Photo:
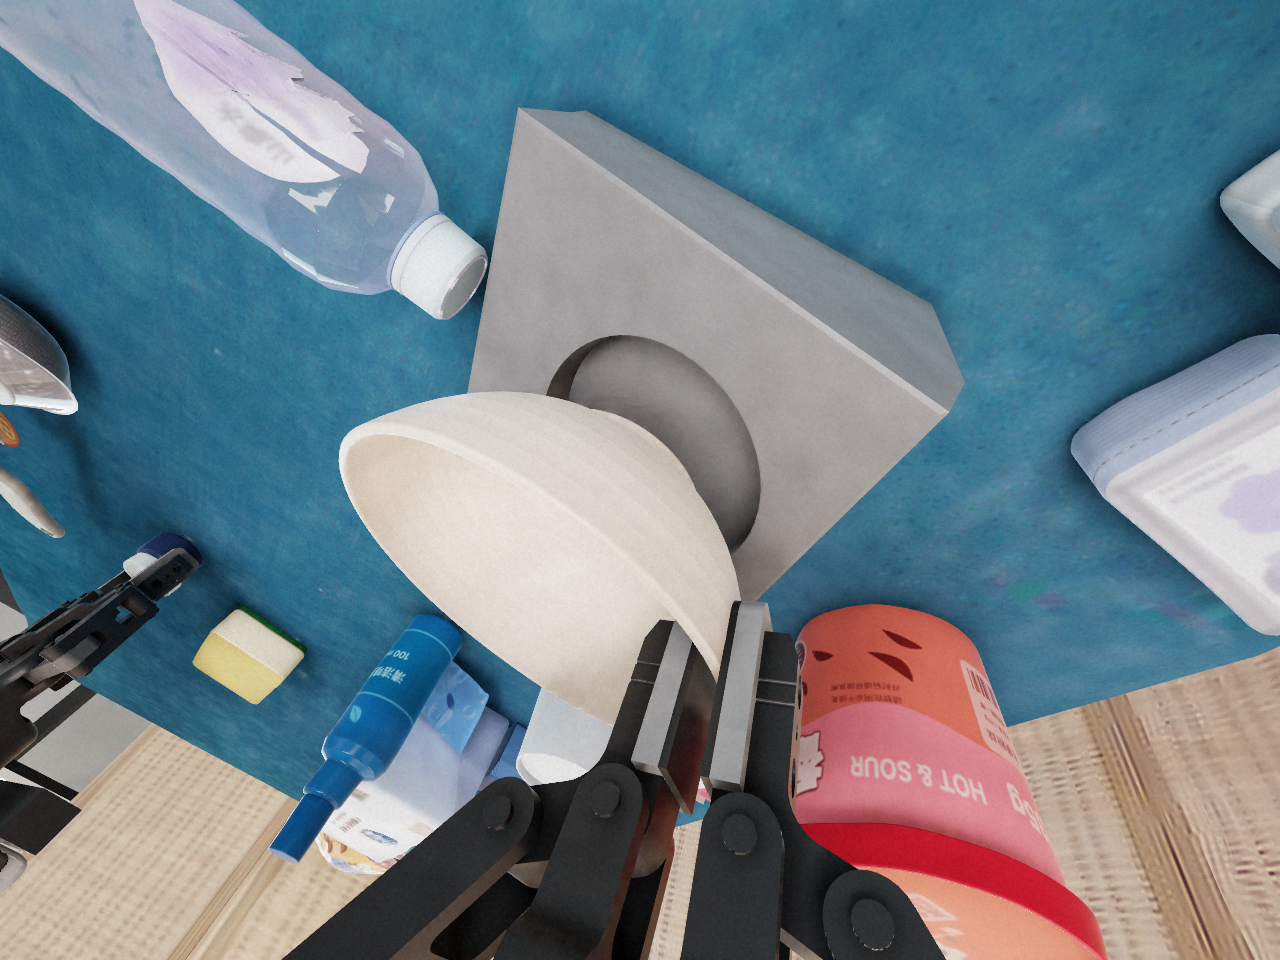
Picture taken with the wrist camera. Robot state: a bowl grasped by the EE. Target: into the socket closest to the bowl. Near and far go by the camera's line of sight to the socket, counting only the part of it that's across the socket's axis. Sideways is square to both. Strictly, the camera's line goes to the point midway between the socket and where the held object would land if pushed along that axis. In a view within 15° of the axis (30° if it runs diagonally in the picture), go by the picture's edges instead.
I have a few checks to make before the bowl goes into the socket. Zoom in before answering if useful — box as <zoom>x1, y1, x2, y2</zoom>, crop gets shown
<zoom>350, 200, 840, 690</zoom>
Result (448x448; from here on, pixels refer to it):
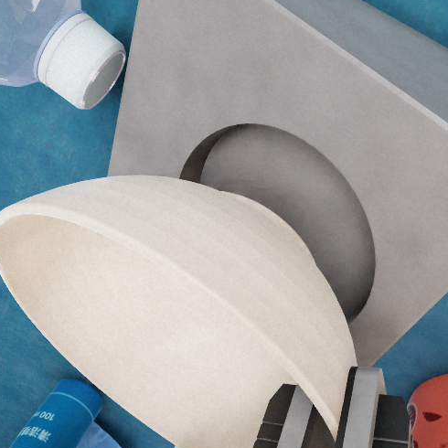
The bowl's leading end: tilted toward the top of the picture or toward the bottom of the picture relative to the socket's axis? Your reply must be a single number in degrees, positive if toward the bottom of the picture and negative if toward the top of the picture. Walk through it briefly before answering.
Leading end at (246, 255)
50 mm back along its center line: (156, 366)
If it were straight, that would be at (137, 330)
The difference has a component of 41.2 px toward the bottom of the picture
At about 3.51 px/mm, that's 41.2 / 3.51 = 11.7 mm
Its rear end leans asin(11.7 / 50) = 14° that way, so its leading end points toward the top of the picture
Answer: -14
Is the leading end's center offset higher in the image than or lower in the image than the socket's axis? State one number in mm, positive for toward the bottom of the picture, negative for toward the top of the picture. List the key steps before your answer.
Leading end at (246, 255), socket at (263, 239)
Gap along the axis ≈ 10.5 mm
Pushed straight in, it lands at (263, 243)
Its miss has a component of 3.0 px toward the bottom of the picture
Scale that way ≈ 2.74 px/mm
Offset = 3.0 / 2.74 = 1.1 mm
Answer: 1.1
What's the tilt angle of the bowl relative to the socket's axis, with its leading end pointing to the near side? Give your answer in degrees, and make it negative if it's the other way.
8
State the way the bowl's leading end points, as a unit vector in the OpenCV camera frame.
[0.50, -0.65, 0.58]
